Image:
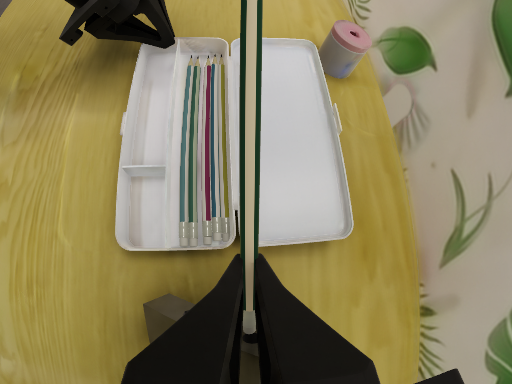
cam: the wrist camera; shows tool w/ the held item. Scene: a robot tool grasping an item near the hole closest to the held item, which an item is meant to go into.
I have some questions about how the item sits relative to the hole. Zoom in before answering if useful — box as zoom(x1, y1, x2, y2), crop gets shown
zoom(180, 260, 290, 370)
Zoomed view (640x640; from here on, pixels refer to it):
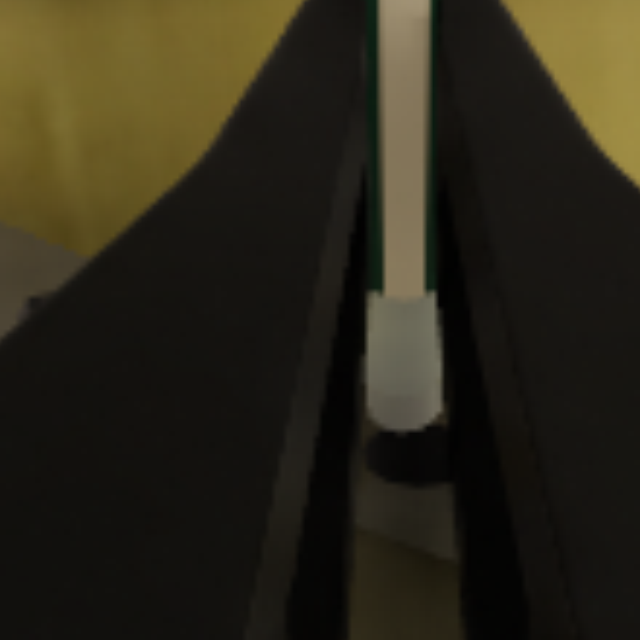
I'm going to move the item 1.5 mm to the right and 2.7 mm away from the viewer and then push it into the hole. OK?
Not yet. That move goes the wrong way. Swing the item's tail end 16° away from the viewer, pivoting on its leading end. Move the item 1.5 mm to the right and 2.7 mm toward the viewer. Then slide it straight in.
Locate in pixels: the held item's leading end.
x=403, y=408
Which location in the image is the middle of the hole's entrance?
x=420, y=453
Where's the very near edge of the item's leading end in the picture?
x=403, y=436
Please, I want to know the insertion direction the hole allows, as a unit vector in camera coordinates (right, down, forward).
[-0.01, 1.00, 0.06]
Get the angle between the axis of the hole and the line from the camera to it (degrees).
54
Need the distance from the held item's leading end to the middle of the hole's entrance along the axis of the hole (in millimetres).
3.2
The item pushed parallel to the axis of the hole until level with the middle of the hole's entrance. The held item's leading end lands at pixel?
x=403, y=437
